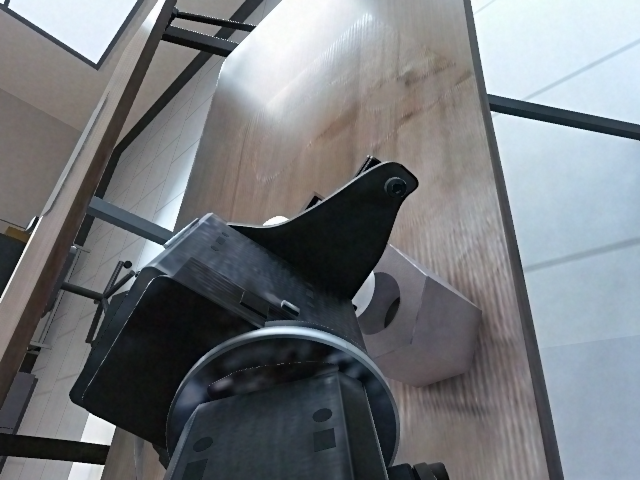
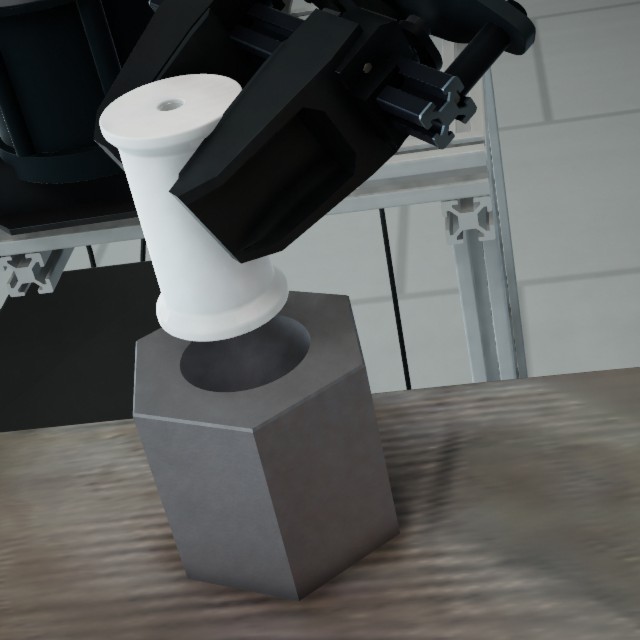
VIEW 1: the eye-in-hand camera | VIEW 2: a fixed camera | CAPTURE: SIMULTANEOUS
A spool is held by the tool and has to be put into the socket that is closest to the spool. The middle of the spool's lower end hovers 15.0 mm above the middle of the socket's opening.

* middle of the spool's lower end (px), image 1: [349, 290]
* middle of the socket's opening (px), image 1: [373, 302]
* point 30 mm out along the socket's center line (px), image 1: [330, 280]
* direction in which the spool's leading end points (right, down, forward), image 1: [0.71, 0.39, 0.59]
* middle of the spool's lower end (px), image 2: [223, 303]
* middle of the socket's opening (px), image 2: [244, 351]
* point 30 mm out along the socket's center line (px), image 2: [215, 240]
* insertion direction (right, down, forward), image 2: [0.19, 0.82, 0.53]
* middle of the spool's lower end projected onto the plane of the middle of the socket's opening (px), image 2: [238, 356]
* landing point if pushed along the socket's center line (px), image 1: [370, 300]
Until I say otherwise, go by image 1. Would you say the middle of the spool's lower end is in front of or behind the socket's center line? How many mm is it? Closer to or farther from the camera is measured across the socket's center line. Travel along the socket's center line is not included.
behind, 2.3 mm
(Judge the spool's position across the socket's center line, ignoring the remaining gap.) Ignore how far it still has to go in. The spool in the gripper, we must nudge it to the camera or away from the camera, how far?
To the camera, 2.3 mm.
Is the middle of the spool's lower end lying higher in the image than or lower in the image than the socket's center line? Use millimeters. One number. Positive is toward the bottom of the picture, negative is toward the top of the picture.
-0.1
